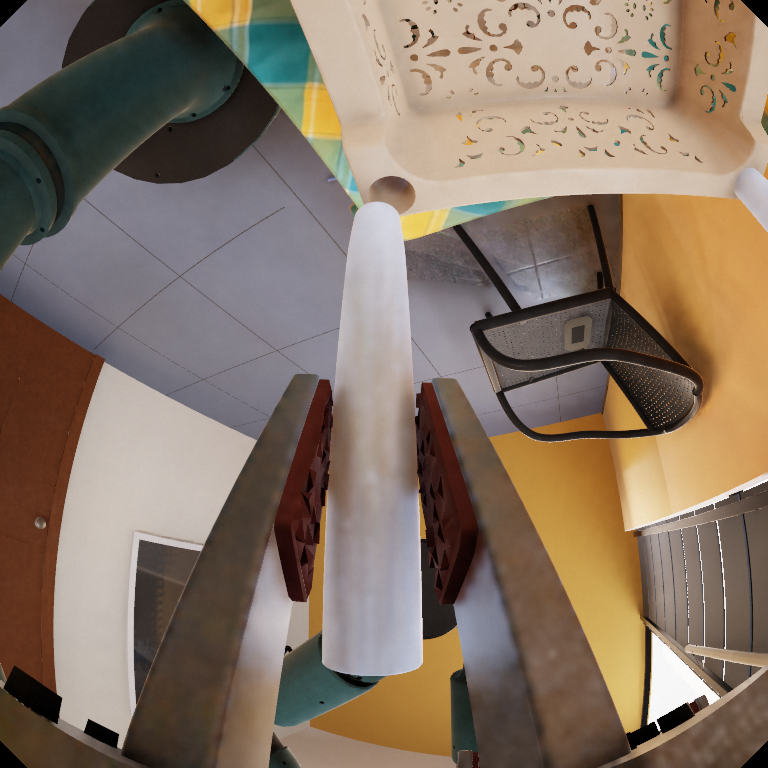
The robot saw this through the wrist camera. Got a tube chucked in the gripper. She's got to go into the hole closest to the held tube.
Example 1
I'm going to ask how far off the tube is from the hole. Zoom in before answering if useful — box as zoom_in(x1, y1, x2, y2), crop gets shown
zoom_in(230, 110, 480, 360)
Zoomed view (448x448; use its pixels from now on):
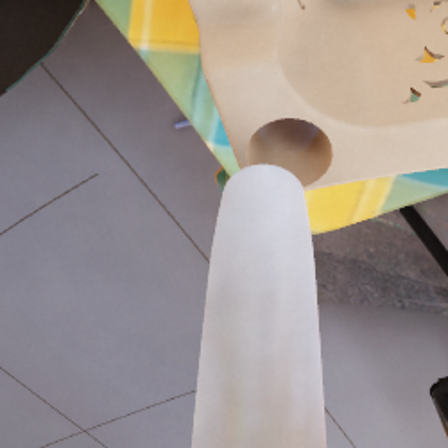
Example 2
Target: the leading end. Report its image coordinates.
(263, 197)
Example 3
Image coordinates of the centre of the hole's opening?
(289, 154)
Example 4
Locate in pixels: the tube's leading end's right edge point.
(305, 196)
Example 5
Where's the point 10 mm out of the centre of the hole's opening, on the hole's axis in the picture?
(290, 182)
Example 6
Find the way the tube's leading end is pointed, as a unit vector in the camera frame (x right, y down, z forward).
[0.00, -0.87, 0.50]
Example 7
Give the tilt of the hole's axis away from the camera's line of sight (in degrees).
32°
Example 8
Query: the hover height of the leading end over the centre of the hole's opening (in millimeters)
8 mm
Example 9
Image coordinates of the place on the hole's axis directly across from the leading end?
(290, 176)
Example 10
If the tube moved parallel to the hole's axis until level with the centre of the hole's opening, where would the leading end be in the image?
(264, 174)
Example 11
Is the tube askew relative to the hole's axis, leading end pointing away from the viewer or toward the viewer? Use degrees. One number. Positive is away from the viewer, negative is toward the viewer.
+1
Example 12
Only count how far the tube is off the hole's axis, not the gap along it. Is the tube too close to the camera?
No.
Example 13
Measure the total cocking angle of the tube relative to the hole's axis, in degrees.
1°
